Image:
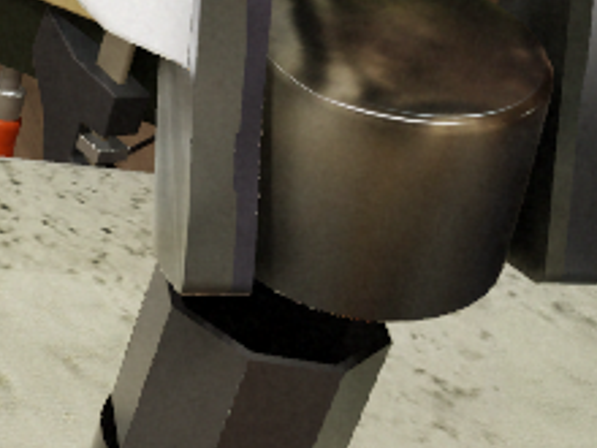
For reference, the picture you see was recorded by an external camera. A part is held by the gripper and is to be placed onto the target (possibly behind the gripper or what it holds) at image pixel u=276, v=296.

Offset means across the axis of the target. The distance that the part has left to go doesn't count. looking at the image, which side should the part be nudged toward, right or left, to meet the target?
left
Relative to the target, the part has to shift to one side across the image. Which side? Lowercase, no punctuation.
left
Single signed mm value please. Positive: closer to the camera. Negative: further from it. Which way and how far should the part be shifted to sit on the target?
2.3
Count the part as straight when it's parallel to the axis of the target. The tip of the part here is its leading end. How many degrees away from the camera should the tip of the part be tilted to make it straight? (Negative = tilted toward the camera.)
-6°
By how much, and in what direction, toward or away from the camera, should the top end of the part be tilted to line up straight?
6° away from the camera
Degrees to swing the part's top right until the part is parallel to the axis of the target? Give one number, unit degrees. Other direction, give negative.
8
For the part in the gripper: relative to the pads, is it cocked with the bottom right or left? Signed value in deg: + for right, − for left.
-1
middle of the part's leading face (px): (360, 230)
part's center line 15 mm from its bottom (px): (386, 119)
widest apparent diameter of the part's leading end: 294 px
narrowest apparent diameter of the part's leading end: 168 px
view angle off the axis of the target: 59°
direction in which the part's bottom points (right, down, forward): [-0.19, 0.80, 0.57]
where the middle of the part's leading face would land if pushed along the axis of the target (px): (329, 306)
